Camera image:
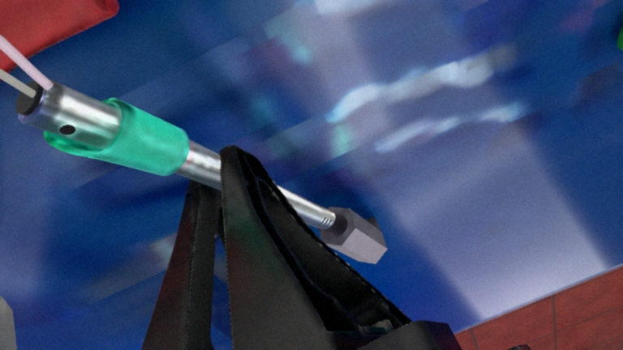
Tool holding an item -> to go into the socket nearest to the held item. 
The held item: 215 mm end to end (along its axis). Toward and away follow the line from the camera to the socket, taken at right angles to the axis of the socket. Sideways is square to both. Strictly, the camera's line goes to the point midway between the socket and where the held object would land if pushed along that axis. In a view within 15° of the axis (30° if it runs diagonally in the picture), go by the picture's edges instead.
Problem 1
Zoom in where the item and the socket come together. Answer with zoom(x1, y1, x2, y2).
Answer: zoom(280, 160, 380, 260)
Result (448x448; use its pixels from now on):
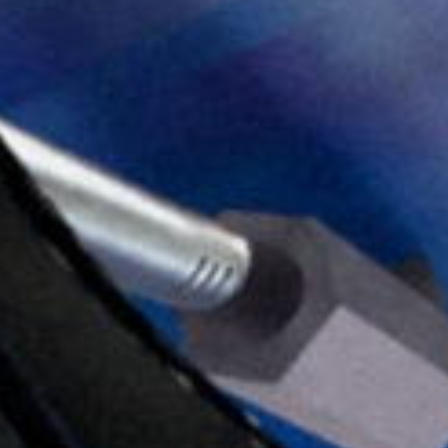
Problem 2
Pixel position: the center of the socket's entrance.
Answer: (250, 294)
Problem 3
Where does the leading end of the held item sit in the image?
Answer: (209, 268)
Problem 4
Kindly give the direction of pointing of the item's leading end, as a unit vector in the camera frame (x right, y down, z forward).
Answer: [0.48, 0.27, 0.83]
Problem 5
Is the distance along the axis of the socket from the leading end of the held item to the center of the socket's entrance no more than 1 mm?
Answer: no
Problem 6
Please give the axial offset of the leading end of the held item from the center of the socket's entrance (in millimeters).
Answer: 7.1 mm
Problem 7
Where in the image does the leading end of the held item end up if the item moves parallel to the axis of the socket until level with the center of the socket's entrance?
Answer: (238, 286)
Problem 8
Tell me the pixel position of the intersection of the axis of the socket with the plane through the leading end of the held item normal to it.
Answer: (220, 277)
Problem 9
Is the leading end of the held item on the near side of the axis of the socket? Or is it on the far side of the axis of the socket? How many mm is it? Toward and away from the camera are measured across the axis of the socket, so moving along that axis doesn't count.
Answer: far side, 1.7 mm
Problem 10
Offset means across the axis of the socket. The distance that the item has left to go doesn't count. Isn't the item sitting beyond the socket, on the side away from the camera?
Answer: Yes
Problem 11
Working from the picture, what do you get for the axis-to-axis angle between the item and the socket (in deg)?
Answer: 5°
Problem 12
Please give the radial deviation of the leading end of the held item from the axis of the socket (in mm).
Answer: 1.7 mm
